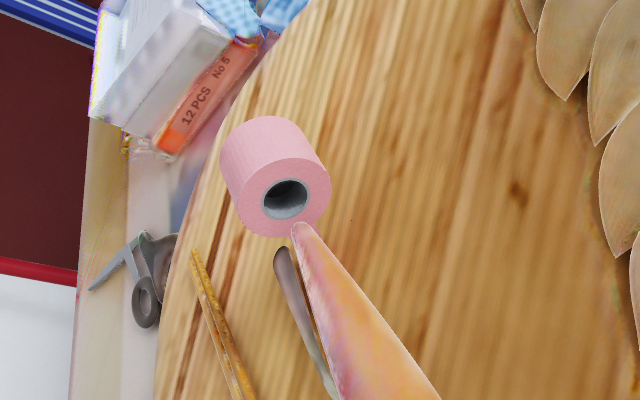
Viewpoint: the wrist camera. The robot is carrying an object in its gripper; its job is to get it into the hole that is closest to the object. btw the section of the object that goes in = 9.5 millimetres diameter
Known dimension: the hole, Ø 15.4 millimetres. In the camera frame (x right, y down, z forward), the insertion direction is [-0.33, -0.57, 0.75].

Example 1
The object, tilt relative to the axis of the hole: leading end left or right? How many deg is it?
0°
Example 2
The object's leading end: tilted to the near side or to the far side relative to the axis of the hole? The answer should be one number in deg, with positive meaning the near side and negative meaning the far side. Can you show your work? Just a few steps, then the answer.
If it were straight, the object would be seen about 42° from end-on
It's seen about 47° from end-on
Its rear end leans 47 - 42 = 5° to the far side, so its leading end points to the near side
So: 5
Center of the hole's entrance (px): [285, 199]
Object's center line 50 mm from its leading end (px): [359, 347]
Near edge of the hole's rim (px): [277, 183]
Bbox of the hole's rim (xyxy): [263, 180, 307, 217]
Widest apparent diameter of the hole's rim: 46 px
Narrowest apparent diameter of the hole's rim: 35 px
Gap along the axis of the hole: 15.1 mm
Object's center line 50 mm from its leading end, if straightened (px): [355, 339]
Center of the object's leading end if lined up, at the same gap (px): [299, 226]
